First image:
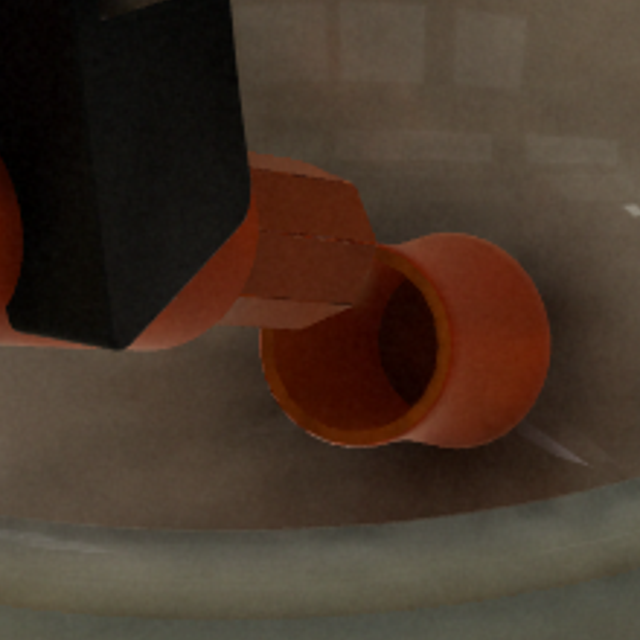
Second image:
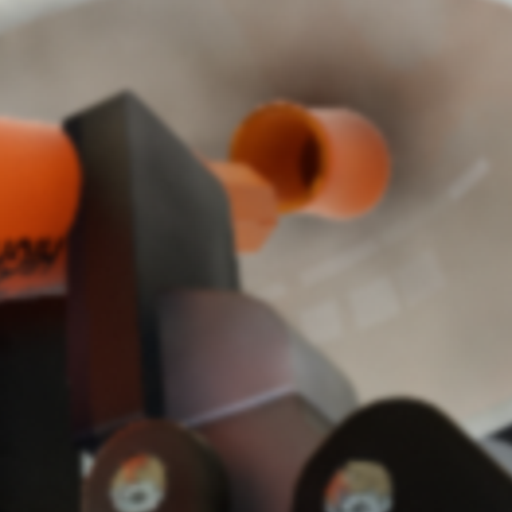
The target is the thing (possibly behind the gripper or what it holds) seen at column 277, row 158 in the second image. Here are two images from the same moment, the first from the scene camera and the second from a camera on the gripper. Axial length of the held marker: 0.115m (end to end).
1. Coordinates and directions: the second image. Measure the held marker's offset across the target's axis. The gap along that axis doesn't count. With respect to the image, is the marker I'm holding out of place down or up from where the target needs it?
down
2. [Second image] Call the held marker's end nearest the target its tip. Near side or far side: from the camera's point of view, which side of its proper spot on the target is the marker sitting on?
Near side
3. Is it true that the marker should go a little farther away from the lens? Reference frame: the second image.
Yes
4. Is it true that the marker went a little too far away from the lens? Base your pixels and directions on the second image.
No
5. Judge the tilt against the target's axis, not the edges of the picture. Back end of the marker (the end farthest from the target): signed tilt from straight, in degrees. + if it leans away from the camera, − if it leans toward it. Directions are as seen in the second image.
-4°
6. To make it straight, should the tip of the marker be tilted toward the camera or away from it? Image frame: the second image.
The tip should be tilted 4° toward the camera.
